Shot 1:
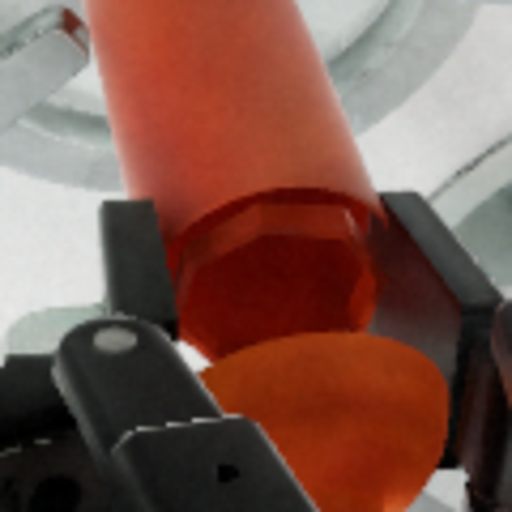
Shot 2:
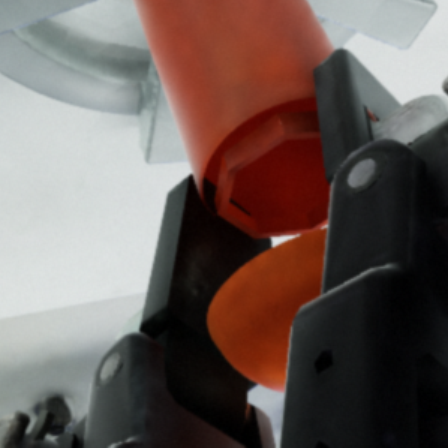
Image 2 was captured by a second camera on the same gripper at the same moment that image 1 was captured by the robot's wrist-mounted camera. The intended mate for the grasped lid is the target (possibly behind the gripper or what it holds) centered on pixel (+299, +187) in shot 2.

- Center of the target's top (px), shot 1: (278, 302)
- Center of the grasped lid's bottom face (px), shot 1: (301, 423)
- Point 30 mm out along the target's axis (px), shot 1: (315, 495)
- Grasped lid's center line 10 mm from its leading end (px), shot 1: (313, 496)
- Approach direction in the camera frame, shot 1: [0.00, -0.72, 0.70]
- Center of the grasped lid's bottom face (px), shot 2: (318, 291)
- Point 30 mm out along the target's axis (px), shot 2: (353, 336)
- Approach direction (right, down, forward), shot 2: [-0.27, -0.73, 0.63]
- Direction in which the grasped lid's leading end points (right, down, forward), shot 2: [-0.28, -0.74, 0.61]
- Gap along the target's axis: 2.23 cm
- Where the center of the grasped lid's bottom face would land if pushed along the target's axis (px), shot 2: (281, 183)
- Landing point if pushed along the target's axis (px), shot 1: (274, 283)
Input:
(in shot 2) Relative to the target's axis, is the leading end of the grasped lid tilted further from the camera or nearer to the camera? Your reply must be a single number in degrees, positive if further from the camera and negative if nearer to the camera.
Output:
-1.2
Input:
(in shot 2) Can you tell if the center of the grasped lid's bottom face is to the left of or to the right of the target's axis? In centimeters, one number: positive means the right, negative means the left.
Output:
-0.27
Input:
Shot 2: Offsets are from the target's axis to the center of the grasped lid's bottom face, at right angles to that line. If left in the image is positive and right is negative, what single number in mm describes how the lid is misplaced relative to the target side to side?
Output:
+2.7 mm
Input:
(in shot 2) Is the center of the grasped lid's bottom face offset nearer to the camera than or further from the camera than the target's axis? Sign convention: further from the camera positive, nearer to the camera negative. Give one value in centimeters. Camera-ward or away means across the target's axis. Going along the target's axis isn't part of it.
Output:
-0.28
